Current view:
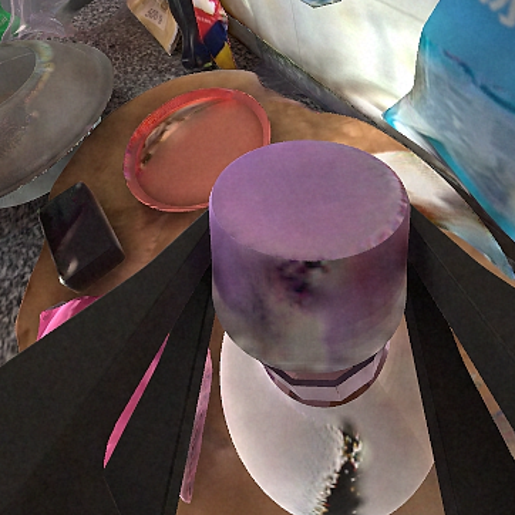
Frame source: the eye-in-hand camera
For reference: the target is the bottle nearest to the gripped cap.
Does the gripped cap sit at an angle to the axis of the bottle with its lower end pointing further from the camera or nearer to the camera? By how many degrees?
Nearer, 22°
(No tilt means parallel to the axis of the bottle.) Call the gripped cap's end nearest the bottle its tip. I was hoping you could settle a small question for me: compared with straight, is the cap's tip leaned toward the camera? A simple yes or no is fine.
Yes
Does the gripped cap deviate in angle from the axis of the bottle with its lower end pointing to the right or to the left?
Left
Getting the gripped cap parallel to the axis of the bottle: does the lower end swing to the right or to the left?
Right
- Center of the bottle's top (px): [314, 294]
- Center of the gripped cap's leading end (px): [308, 276]
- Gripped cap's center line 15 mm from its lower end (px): [308, 229]
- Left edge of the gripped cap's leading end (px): [212, 293]
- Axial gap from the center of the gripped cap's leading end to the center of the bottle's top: 14.8 mm
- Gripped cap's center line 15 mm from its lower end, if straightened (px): [301, 253]
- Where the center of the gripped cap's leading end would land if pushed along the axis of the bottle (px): [313, 294]
